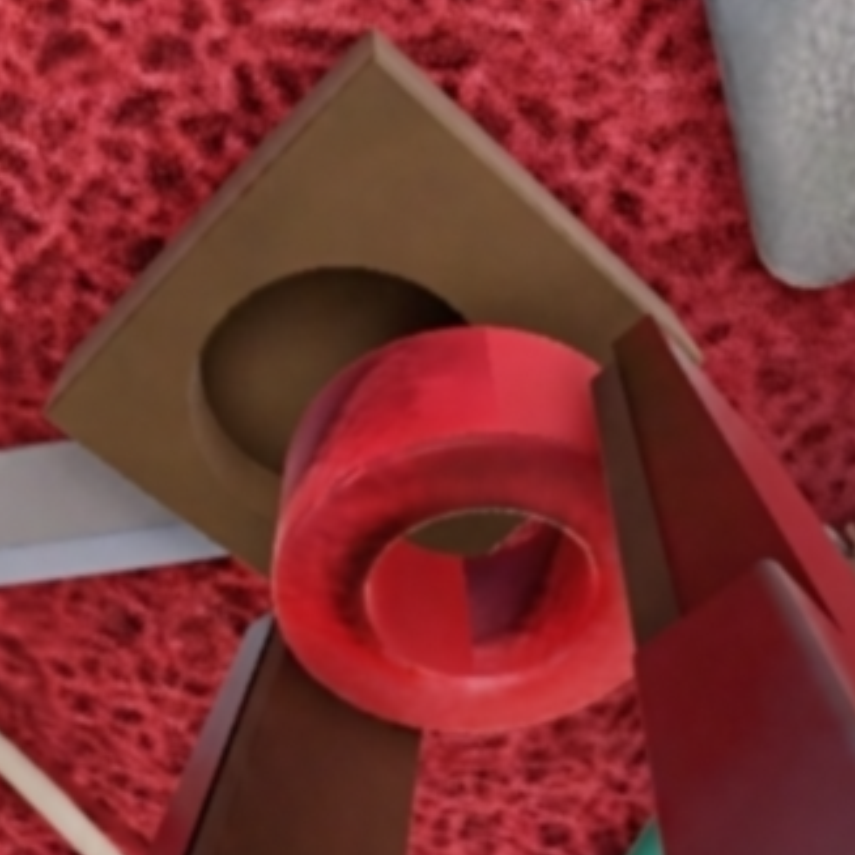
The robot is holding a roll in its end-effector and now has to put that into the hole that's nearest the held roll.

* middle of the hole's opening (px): (343, 410)
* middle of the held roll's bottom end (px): (469, 481)
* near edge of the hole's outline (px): (326, 266)
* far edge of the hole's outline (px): (360, 535)
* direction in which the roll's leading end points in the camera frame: [-0.11, -0.37, 0.92]
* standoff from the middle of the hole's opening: 20 mm
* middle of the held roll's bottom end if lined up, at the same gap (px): (345, 523)
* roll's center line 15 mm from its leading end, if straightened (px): (492, 590)
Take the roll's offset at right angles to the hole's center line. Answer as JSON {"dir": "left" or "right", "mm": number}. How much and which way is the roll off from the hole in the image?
{"dir": "right", "mm": 11}
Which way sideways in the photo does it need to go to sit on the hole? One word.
left
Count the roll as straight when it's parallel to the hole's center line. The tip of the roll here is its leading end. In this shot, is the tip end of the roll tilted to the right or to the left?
It's tilted to the right.
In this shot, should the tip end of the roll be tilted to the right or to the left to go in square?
It should be tilted to the left.
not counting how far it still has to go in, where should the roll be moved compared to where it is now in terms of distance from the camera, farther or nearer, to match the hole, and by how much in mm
farther, 3 mm
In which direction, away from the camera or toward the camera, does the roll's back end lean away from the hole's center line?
away
